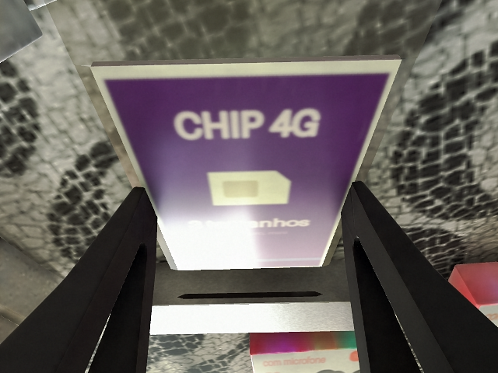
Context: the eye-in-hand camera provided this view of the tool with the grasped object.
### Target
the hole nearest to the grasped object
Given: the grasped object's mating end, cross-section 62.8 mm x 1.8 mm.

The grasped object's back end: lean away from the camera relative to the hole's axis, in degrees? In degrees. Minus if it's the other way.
-14
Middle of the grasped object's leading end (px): (250, 266)
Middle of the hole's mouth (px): (250, 295)
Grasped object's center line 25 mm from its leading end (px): (249, 235)
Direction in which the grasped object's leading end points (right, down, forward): [0.01, 0.60, 0.80]
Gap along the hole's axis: 20.3 mm
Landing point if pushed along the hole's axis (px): (250, 295)
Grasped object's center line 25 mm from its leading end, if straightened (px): (248, 221)
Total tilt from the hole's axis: 14°
